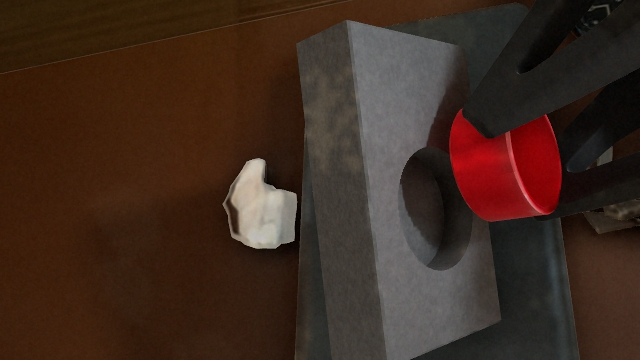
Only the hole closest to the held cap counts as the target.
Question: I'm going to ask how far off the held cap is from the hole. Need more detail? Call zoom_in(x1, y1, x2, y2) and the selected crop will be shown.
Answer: zoom_in(300, 0, 640, 340)
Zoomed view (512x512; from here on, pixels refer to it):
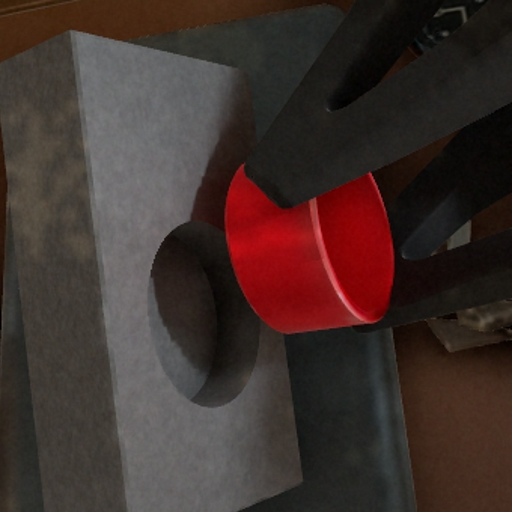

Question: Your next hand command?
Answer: Tilt the held cap's back end 3 degrees down in the image and 5 degrees toward the camera, pivoting on its leading end. Move the held cap 9.8 mm down in the image and 11.7 mm toward the camera. Then guide it straight in.

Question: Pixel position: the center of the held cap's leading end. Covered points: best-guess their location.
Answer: (268, 247)

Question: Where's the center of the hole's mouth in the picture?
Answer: (207, 313)

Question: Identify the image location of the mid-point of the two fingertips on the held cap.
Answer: (299, 254)

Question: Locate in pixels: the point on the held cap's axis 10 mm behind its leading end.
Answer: (324, 234)

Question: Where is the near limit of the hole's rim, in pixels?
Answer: (149, 323)

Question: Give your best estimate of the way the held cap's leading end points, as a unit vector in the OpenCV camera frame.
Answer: [-0.72, 0.19, 0.67]

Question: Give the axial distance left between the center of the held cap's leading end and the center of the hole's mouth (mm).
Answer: 6.3 mm
